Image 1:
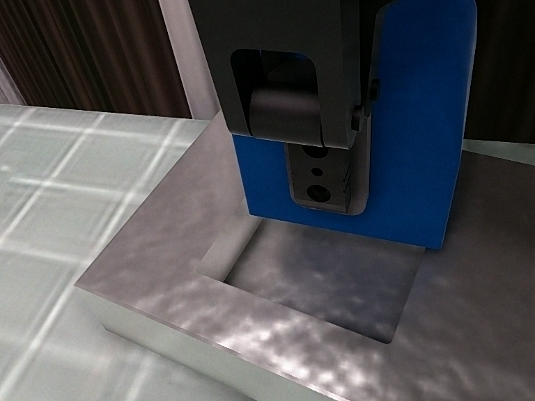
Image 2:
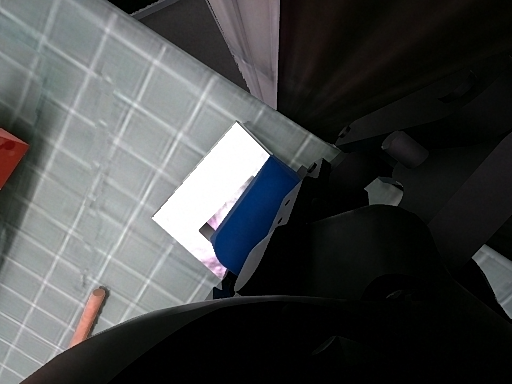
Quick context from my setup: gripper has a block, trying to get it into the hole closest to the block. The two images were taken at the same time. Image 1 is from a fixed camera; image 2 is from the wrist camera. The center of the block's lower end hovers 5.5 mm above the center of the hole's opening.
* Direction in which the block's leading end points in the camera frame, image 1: [0.12, 0.67, 0.73]
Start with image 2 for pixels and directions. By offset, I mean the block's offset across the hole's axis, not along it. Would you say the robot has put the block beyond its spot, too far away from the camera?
No
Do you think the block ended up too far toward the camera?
Yes
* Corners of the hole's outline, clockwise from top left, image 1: [280, 144], [448, 185], [390, 345], [193, 271]
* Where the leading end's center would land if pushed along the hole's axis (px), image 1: [359, 175]
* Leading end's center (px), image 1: [359, 164]
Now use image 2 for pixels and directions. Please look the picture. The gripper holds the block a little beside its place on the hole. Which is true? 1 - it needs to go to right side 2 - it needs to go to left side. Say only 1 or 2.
2
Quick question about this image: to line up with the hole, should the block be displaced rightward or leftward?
It should be displaced leftward.
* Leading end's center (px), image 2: [279, 213]
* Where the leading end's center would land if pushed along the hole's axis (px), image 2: [279, 210]
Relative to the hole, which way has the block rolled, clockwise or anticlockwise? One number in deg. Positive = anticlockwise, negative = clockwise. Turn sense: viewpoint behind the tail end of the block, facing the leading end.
8
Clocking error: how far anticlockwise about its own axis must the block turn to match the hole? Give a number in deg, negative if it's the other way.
-8
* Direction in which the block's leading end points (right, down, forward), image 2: [0.09, -0.21, 0.97]
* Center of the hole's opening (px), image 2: [253, 231]
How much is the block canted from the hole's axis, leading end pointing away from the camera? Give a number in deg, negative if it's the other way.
0
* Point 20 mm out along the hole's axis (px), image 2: [250, 242]
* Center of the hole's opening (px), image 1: [325, 227]
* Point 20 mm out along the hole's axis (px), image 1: [323, 186]
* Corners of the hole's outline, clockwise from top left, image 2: [252, 174], [312, 232], [255, 283], [197, 231]
